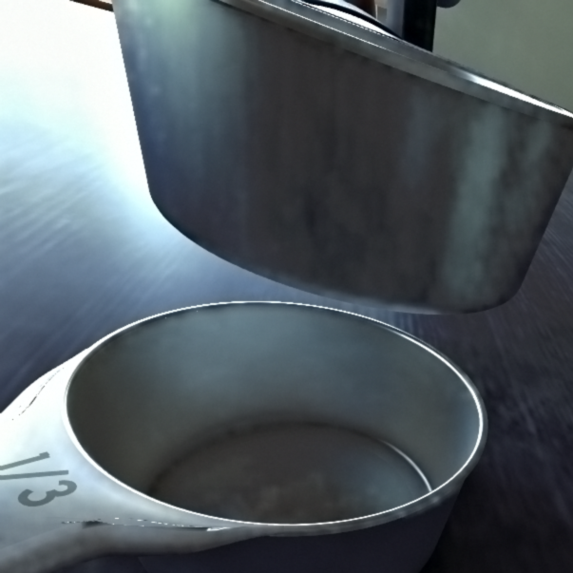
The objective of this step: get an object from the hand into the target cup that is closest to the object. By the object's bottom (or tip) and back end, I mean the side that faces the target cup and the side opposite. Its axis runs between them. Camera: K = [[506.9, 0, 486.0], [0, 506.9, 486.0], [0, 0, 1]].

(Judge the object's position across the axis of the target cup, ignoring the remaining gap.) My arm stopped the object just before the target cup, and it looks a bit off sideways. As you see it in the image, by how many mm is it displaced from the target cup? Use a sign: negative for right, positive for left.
-7.9 mm

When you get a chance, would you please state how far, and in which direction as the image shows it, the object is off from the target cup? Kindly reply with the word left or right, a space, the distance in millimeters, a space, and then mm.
right 7.9 mm

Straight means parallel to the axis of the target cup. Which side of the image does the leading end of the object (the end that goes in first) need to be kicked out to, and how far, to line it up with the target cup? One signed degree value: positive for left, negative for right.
-3.9°

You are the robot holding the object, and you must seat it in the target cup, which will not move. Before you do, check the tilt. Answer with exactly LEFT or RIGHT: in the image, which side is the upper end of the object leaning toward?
RIGHT

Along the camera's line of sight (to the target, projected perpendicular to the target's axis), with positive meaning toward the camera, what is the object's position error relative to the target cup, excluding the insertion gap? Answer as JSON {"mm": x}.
{"mm": -9.4}

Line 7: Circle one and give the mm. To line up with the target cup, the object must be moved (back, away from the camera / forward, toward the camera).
Forward, toward the camera, 9.4 mm

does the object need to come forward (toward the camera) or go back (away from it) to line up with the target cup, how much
forward, 9.4 mm
